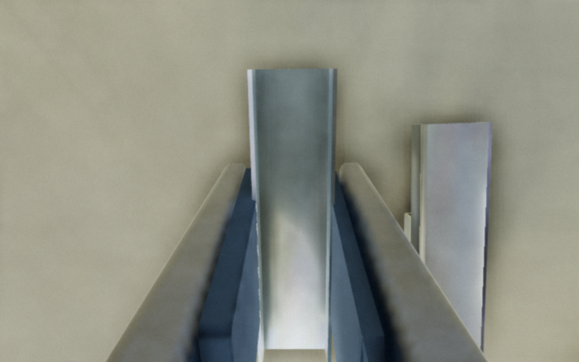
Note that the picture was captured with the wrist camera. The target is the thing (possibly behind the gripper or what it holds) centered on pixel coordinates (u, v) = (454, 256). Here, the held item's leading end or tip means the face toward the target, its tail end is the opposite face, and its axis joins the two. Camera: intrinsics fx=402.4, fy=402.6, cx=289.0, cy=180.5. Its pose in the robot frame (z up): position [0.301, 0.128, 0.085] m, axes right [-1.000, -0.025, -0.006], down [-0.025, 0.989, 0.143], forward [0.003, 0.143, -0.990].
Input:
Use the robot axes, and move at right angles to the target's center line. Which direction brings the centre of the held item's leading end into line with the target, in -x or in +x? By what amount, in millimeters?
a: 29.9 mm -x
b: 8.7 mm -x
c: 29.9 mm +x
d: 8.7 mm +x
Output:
a
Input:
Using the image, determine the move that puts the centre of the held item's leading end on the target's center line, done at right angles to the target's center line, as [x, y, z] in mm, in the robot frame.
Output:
[-29.9, 6.8, 0.0]
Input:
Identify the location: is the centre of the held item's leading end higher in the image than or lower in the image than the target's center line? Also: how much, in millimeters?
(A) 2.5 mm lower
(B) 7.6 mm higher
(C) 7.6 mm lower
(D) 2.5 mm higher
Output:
B
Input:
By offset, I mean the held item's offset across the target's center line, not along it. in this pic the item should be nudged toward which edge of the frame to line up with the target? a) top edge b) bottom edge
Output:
b
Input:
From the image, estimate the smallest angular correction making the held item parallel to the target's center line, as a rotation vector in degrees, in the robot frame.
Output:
[8, 0, 0]
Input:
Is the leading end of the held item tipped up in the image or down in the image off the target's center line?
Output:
up
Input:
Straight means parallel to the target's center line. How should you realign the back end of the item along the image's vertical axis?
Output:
Tilt it up
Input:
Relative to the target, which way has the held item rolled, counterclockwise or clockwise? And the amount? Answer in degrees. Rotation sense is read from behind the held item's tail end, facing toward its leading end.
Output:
clockwise, 1°
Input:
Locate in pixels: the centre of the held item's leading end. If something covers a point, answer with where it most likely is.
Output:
(293, 221)
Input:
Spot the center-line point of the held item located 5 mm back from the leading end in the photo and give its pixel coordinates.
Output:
(293, 233)
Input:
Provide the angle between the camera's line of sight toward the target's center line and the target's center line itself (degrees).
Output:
28°
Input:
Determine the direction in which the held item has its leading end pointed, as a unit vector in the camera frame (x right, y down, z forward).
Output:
[0.00, -0.27, 0.96]
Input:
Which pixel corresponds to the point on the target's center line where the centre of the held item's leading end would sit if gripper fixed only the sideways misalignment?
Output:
(464, 264)
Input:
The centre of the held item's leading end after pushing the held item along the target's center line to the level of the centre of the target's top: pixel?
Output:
(293, 216)
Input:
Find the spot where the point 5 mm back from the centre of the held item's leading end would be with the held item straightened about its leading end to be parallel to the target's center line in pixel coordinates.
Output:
(293, 229)
